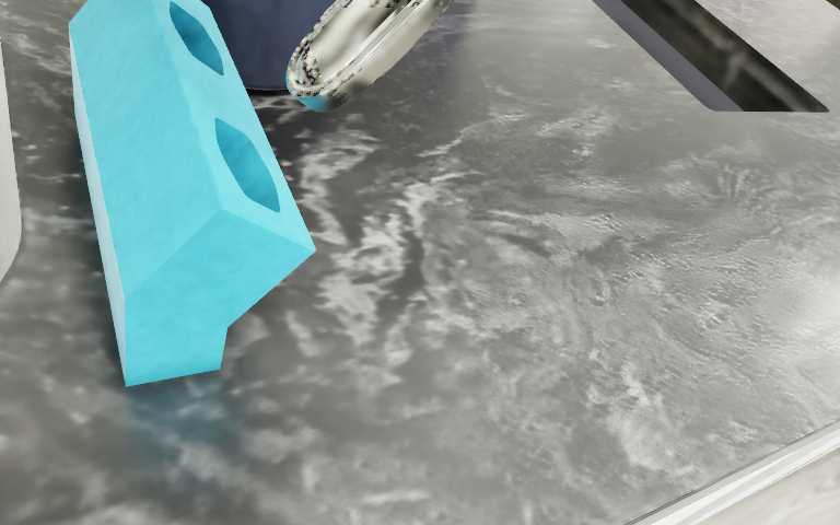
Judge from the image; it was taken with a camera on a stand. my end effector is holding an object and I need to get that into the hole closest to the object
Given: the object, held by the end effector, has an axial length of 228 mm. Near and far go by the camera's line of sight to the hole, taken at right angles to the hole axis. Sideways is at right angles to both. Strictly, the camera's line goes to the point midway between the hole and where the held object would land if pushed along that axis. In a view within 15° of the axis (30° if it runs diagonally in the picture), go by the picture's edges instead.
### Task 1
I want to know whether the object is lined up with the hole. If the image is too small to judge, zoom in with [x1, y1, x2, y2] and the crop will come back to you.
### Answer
[120, 0, 440, 320]
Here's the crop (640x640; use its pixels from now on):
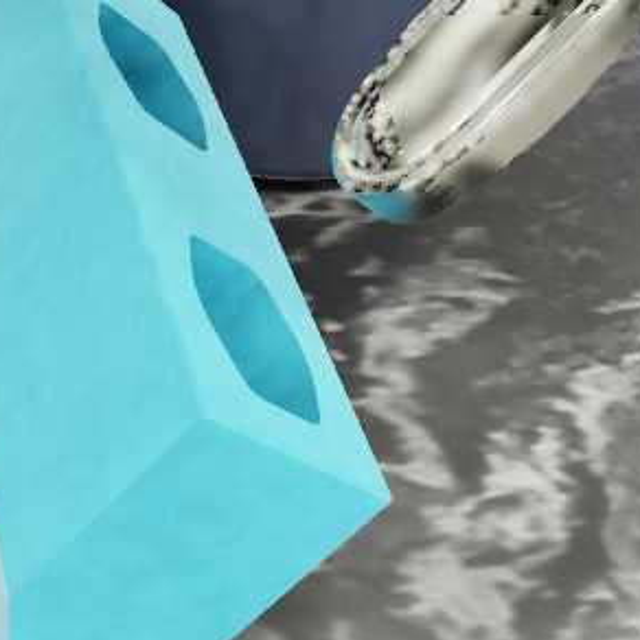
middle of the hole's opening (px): (254, 327)
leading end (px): (353, 192)
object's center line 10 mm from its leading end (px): (422, 127)
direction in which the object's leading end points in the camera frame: [-0.76, 0.60, 0.26]
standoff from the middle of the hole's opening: 18.2 mm
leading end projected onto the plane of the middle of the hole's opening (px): (236, 306)
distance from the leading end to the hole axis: 3.0 mm
